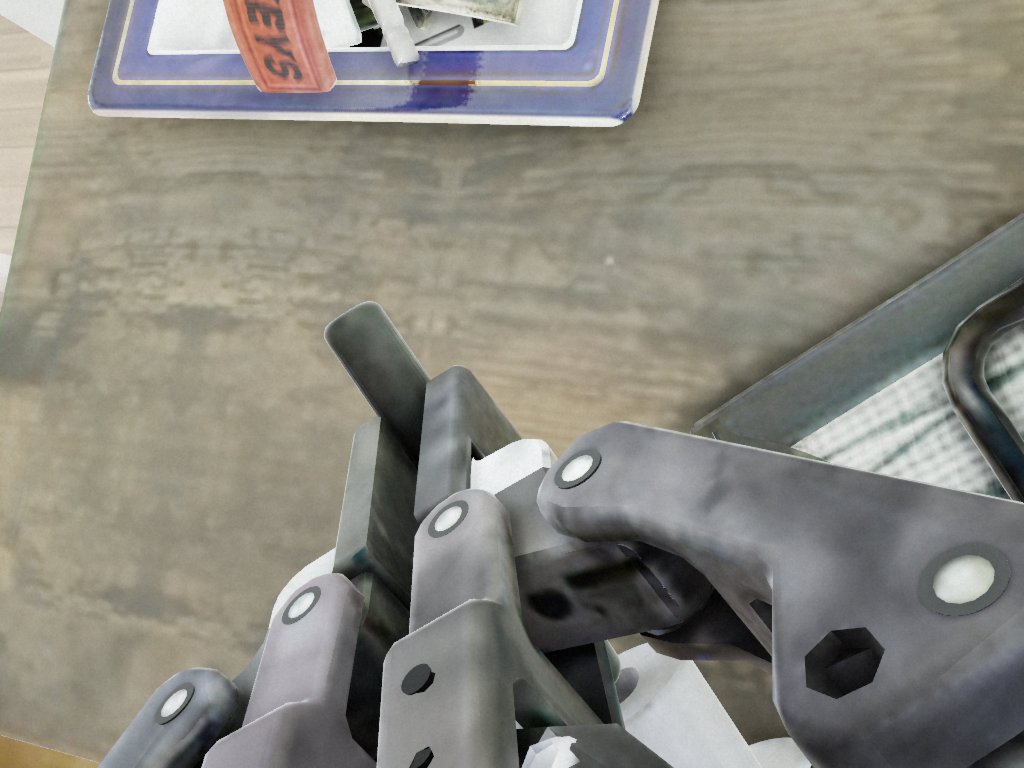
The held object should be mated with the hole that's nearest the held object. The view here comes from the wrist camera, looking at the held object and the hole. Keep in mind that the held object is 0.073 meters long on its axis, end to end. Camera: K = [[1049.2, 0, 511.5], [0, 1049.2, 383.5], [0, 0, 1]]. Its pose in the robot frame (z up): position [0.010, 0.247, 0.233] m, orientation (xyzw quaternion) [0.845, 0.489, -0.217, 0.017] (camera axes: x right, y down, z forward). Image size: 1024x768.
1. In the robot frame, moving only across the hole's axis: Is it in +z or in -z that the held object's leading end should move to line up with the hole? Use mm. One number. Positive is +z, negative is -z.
-2.3

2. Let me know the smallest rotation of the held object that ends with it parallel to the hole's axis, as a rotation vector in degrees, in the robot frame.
[0, 0, -1]

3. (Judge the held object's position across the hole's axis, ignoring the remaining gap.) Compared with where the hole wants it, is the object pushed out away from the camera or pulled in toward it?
Pulled in

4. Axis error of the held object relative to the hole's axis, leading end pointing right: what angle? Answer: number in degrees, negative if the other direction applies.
+1

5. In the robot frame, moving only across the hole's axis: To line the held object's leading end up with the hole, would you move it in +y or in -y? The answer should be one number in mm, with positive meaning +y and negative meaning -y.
0.0

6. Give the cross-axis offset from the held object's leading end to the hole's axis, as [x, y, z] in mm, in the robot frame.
[-1.0, 0.0, -2.3]
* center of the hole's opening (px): [609, 692]
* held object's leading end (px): [599, 685]
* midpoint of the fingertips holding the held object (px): [443, 446]
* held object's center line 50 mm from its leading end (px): [426, 430]
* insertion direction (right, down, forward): [0.55, 0.84, 0.05]
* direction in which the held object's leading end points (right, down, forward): [0.56, 0.83, 0.05]

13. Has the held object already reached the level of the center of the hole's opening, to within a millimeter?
no
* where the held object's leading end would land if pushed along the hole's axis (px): [608, 699]
